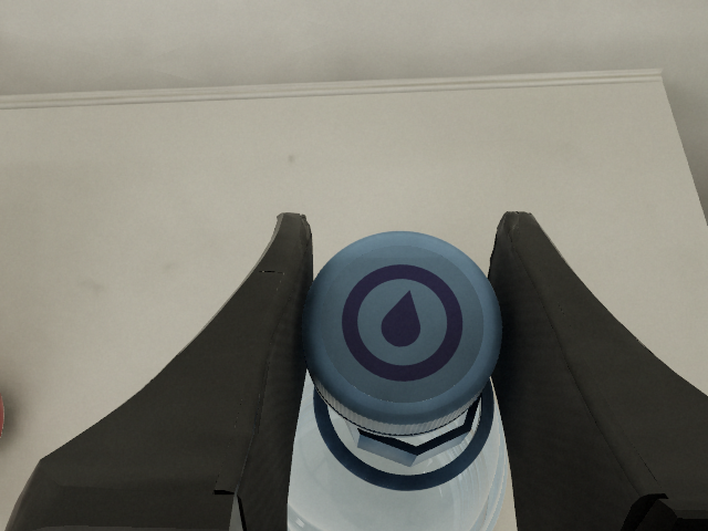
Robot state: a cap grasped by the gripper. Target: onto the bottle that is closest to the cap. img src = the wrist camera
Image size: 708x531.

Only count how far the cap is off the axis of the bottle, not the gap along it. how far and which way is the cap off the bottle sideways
3.8 mm left

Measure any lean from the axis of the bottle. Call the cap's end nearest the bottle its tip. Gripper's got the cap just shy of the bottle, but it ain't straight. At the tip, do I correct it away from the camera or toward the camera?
Toward

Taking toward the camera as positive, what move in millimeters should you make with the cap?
4.2 mm
